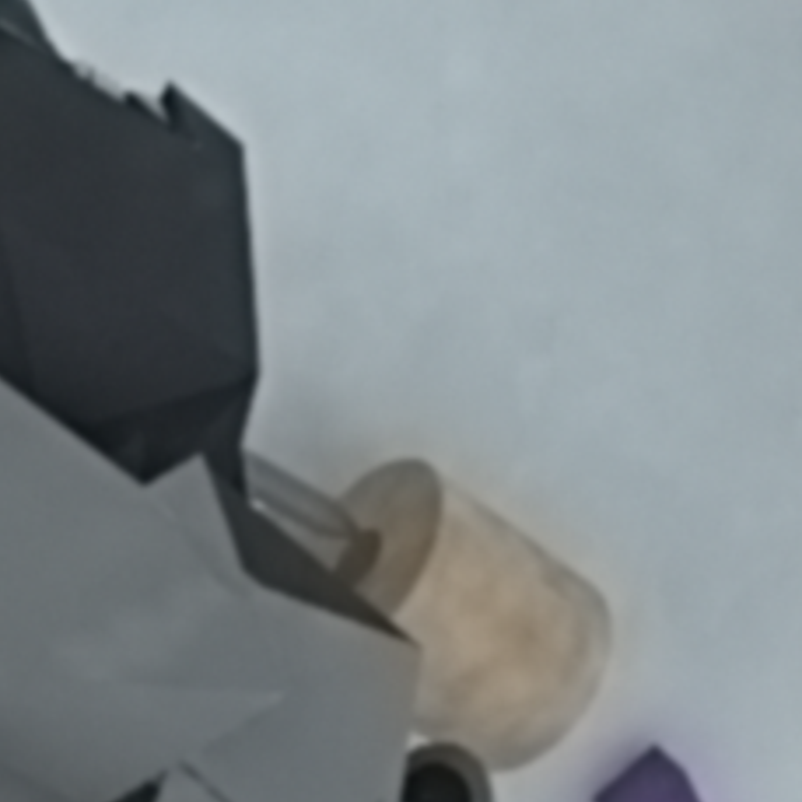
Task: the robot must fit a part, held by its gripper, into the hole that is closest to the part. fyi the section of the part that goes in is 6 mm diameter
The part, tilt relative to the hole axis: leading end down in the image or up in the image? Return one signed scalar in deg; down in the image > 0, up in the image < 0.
-3
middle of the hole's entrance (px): (357,559)
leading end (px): (358,535)
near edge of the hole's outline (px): (372,569)
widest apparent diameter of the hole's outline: 71 px
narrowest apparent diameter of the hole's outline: 35 px
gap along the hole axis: 3.3 mm
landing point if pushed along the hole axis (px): (373,546)
